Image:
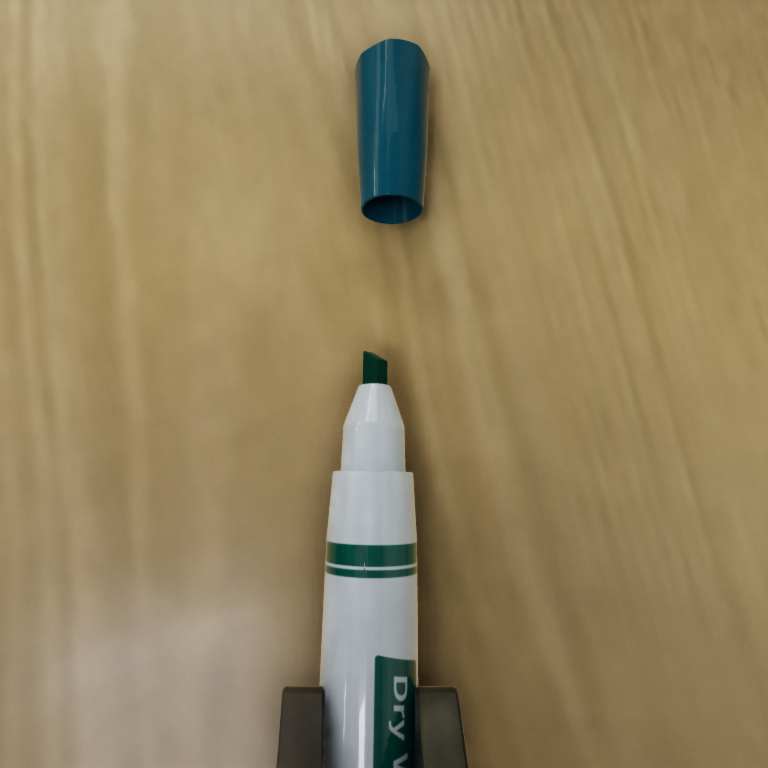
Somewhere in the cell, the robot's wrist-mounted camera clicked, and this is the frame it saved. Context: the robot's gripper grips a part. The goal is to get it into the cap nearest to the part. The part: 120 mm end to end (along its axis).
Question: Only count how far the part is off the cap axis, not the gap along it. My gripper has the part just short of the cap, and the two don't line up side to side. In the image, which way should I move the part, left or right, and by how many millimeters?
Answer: Right, 4.0 mm
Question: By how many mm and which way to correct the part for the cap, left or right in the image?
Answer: 4.0 mm right
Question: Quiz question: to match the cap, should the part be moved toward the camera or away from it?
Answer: Away from it
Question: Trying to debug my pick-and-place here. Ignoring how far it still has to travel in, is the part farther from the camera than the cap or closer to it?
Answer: Closer
